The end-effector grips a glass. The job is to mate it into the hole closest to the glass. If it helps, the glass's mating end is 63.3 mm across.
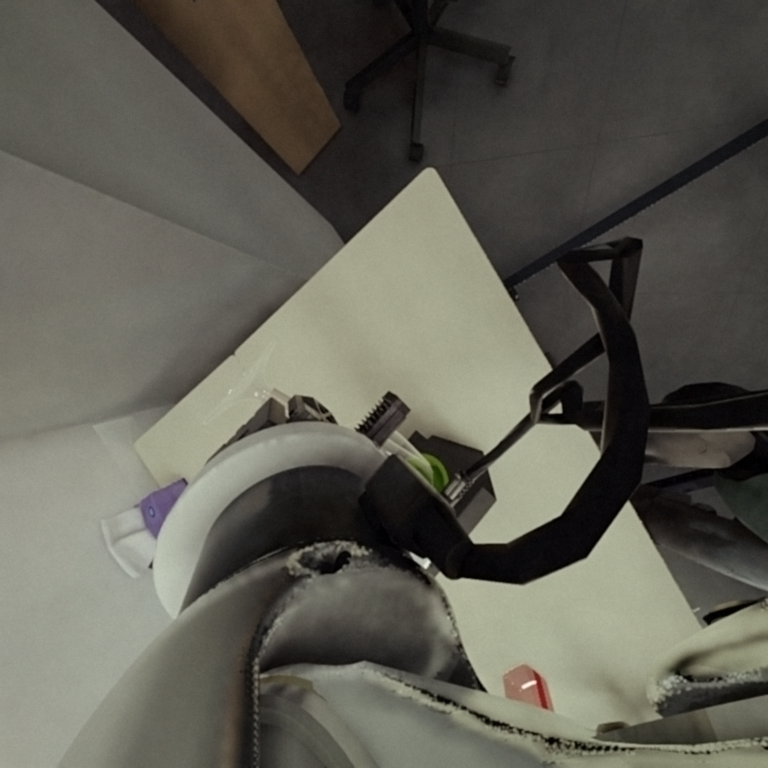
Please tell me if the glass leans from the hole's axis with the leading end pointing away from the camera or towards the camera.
towards

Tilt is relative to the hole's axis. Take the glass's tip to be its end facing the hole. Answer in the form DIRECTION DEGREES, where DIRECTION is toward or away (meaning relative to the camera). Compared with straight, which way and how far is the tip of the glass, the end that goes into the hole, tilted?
toward 10.1

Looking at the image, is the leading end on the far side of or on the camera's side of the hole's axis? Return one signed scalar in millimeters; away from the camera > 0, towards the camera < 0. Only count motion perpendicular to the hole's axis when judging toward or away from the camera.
1
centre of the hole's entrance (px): (415, 487)
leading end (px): (409, 484)
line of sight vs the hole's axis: 35.8°
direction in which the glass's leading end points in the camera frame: [0.70, 0.58, 0.41]
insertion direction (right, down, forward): [0.59, 0.59, 0.55]
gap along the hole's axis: 9 mm
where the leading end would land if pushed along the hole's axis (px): (414, 487)
